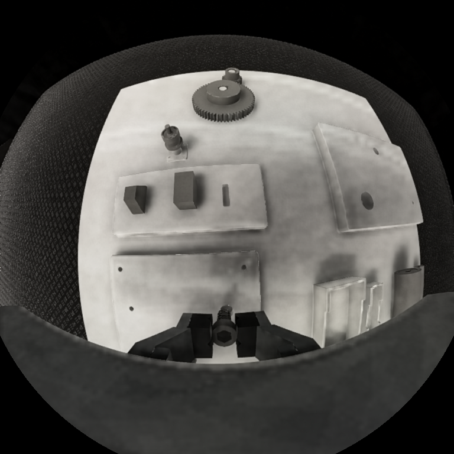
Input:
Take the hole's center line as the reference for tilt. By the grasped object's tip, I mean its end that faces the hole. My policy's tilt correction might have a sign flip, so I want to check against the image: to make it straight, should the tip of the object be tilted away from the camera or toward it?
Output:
The tip should be tilted away from the camera.
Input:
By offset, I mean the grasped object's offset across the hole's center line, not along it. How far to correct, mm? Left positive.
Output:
-1.7 mm
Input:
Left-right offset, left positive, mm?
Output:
1.7 mm
